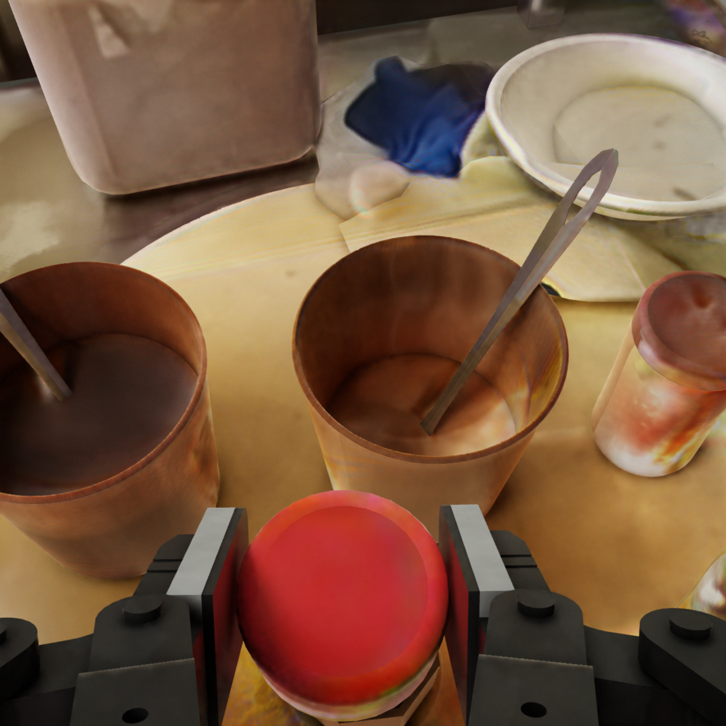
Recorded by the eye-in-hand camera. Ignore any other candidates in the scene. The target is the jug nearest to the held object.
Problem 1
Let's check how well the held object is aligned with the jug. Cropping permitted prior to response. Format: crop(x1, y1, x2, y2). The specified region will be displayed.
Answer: crop(180, 436, 470, 726)
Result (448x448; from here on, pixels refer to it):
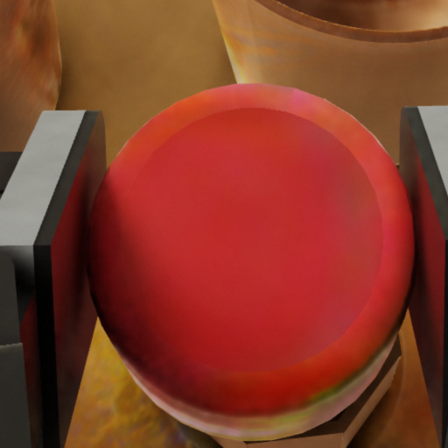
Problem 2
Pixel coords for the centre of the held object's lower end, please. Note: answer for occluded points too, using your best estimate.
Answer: (254, 281)
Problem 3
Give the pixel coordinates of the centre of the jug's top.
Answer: (282, 318)
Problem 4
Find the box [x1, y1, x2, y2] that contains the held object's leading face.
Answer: [105, 138, 402, 441]
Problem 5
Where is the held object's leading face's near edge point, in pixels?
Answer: (257, 442)
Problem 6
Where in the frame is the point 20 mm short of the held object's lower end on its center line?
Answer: (252, 237)
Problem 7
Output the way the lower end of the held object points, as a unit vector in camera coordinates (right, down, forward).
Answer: [-0.01, 0.50, 0.87]
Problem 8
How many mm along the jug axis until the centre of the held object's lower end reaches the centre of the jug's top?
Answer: 7.7 mm
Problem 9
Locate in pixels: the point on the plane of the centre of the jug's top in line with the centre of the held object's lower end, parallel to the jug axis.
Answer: (255, 300)
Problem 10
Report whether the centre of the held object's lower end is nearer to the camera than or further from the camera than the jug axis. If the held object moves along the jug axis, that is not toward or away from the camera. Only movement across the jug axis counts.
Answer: further
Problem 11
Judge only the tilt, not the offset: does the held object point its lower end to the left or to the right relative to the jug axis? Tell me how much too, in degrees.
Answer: 0°
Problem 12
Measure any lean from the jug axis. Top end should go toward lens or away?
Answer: away
